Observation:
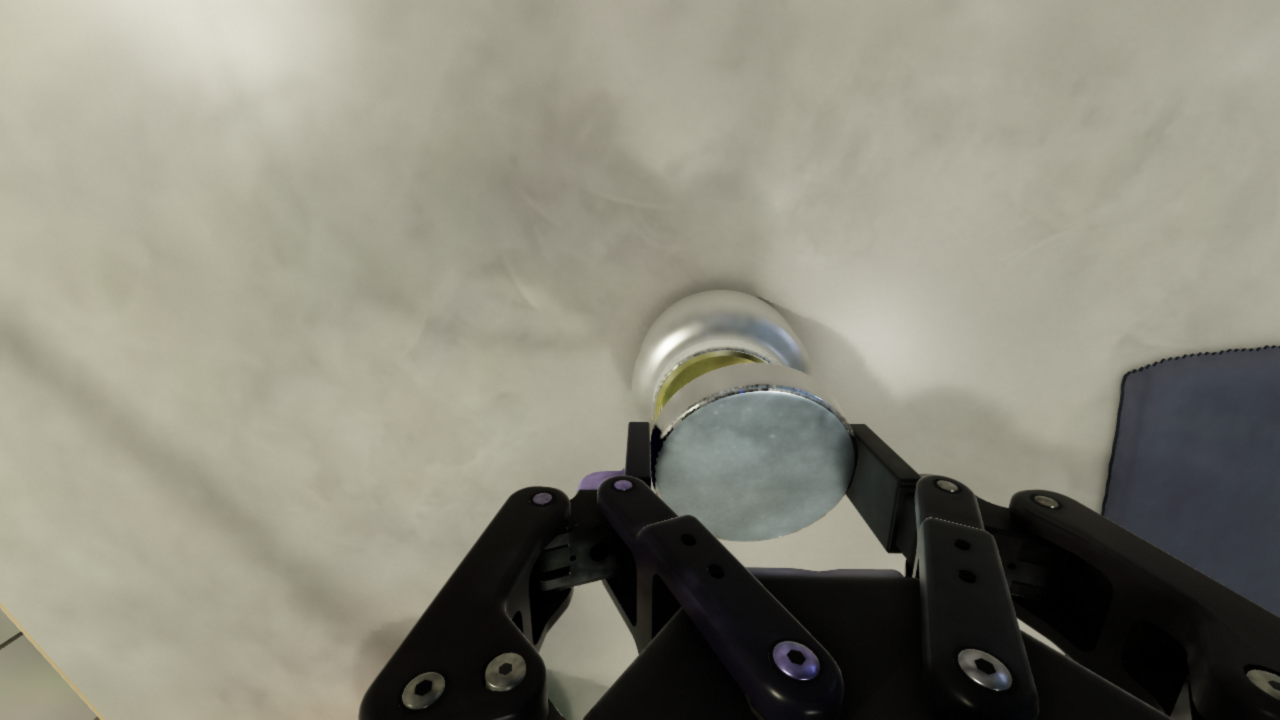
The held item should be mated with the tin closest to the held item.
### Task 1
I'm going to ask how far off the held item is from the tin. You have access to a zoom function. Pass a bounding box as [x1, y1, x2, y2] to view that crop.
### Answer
[560, 210, 970, 620]
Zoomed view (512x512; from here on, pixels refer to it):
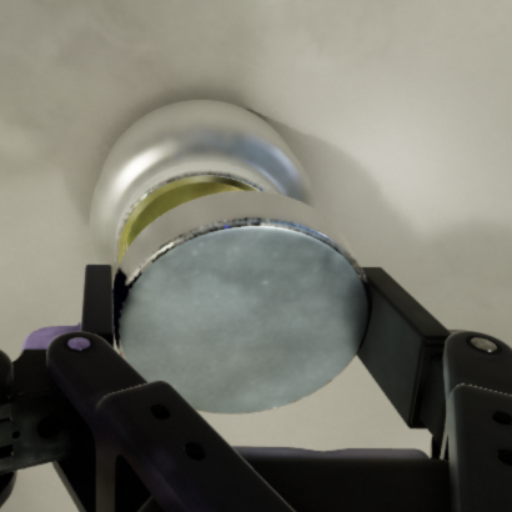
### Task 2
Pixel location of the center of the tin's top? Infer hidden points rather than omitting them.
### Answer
[205, 258]
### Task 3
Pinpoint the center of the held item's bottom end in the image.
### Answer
[232, 293]
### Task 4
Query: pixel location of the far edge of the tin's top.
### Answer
[218, 336]
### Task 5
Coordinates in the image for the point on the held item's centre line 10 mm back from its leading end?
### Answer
[239, 319]
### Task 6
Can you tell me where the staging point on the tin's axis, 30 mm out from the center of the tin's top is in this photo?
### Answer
[211, 305]
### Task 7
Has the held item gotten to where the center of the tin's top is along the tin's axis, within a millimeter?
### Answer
No
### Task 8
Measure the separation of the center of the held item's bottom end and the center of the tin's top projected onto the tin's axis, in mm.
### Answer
35.6
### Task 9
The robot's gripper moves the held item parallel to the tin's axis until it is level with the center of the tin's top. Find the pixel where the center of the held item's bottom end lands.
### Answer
[221, 238]
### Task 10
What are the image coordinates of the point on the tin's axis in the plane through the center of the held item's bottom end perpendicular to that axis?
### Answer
[212, 316]
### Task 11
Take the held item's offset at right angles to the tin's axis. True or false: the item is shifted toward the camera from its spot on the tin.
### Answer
True
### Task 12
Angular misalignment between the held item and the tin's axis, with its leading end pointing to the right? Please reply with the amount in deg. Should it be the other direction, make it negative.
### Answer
-3
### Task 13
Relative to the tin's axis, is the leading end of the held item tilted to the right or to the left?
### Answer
Left
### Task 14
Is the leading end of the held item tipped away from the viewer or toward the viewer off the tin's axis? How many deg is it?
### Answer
11° toward
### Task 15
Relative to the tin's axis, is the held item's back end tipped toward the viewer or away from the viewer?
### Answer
Away
